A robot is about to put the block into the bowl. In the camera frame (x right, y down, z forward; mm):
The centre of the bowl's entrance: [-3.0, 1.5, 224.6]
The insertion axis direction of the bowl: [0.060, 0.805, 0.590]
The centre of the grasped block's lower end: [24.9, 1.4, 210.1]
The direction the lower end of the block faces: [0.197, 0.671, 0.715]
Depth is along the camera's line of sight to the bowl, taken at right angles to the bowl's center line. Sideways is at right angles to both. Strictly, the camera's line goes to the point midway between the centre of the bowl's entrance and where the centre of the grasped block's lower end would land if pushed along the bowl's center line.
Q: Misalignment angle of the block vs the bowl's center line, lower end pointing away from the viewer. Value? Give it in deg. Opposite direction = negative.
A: 11
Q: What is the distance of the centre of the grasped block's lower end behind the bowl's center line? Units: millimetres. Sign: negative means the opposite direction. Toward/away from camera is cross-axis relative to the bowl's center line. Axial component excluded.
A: -11
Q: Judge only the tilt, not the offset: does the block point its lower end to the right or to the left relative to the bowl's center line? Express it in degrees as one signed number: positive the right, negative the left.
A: 8
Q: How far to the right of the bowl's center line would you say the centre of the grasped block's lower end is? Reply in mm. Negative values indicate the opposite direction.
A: 29
